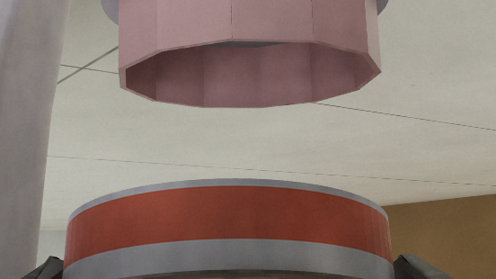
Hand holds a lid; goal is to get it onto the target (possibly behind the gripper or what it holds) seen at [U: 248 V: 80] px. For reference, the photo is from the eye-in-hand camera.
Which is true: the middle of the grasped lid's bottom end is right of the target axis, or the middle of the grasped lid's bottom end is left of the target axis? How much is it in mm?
Left, 5.3 mm
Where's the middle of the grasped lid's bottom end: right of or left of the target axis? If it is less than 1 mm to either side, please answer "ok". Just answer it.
Left
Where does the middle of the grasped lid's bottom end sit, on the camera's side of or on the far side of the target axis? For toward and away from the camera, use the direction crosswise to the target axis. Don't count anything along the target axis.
Camera's side
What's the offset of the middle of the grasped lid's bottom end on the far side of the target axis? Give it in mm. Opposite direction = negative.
-4.6
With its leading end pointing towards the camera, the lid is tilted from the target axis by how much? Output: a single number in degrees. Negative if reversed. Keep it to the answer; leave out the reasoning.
-13
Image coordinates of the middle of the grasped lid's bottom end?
x=229, y=230
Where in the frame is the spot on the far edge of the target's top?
x=247, y=109
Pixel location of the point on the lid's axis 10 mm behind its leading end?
x=230, y=277
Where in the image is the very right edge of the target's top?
x=379, y=76
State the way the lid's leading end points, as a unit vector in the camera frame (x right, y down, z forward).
[-0.02, -0.91, 0.42]
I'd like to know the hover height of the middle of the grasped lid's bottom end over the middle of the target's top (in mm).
34.8 mm
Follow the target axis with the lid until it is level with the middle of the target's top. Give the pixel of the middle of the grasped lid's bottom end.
x=225, y=75
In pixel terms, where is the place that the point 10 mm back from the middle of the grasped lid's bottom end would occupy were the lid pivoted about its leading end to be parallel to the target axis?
x=230, y=278
